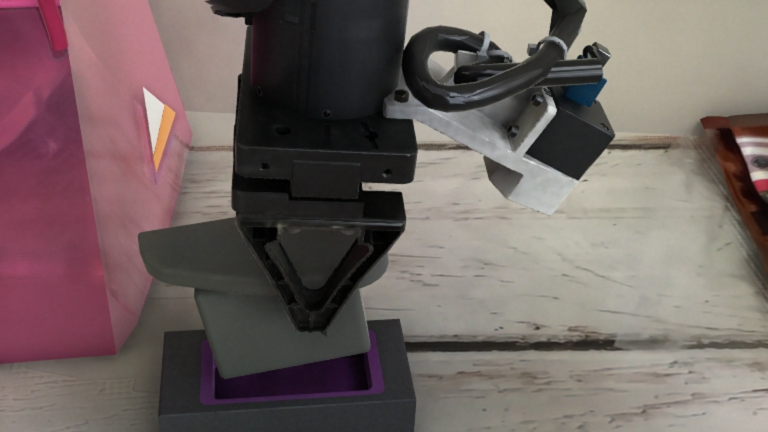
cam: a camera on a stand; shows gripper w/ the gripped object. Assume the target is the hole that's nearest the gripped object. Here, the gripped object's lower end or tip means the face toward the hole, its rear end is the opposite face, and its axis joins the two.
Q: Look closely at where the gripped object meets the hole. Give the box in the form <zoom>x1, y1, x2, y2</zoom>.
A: <zoom>100, 132, 400, 432</zoom>
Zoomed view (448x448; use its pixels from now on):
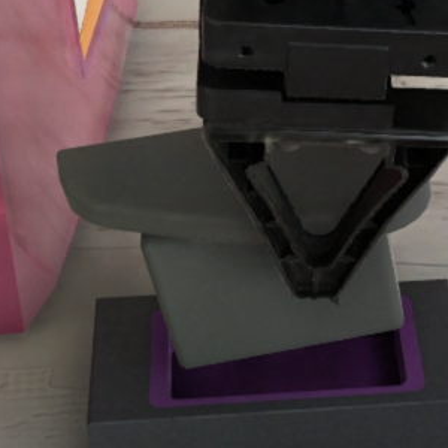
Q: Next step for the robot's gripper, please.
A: Tilt the gripped object's rear end 10 degrees right, pivoting on its lower end. Shift the gripped object 1.8 mm left and 3.4 mm towards the camera. Then slide it straight in.
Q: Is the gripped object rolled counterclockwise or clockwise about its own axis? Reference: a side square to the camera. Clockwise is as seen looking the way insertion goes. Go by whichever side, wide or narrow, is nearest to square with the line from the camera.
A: Clockwise
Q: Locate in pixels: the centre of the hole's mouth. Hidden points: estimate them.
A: (285, 348)
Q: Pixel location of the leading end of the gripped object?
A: (290, 313)
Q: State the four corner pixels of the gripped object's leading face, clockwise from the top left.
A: (182, 297), (393, 258), (404, 330), (181, 372)
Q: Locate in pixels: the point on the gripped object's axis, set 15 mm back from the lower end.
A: (281, 278)
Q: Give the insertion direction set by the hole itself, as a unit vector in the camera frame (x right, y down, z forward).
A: [-0.04, 0.81, 0.58]
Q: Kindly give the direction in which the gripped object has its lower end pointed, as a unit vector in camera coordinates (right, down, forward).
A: [0.14, 0.79, 0.59]
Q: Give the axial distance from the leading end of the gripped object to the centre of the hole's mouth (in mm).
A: 11.6 mm
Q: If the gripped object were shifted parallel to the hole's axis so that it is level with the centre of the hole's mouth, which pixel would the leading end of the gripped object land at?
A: (291, 340)
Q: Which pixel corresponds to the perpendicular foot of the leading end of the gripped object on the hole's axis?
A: (285, 321)
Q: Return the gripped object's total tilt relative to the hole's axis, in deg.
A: 10 degrees
